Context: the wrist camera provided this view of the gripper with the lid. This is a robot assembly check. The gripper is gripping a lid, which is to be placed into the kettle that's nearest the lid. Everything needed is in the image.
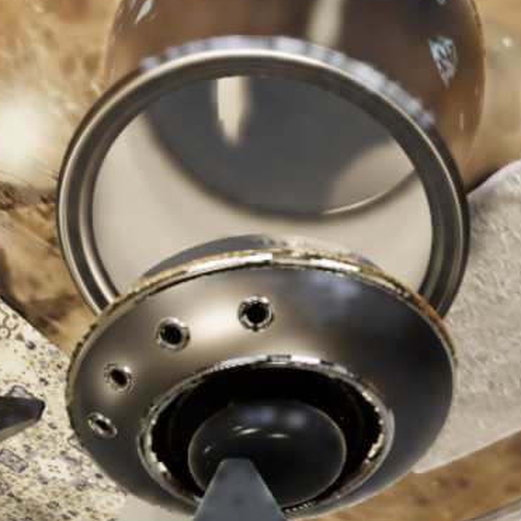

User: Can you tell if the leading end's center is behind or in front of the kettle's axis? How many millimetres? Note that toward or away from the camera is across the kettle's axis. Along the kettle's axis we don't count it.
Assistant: behind, 20 mm
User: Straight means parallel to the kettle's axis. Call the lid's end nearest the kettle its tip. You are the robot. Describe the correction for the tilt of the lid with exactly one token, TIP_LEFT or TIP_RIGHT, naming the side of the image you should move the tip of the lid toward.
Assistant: TIP_RIGHT
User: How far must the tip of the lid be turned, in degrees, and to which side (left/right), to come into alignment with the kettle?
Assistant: 10 degrees, right
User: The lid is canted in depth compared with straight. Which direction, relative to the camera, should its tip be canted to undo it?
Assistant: Toward the camera
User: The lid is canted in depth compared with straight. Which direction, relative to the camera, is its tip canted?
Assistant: Away from the camera
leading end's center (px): (261, 370)
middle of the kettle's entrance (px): (254, 256)
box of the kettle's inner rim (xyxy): [69, 63, 454, 394]
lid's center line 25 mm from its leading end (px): (267, 462)
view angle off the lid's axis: 45°
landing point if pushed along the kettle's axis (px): (267, 333)
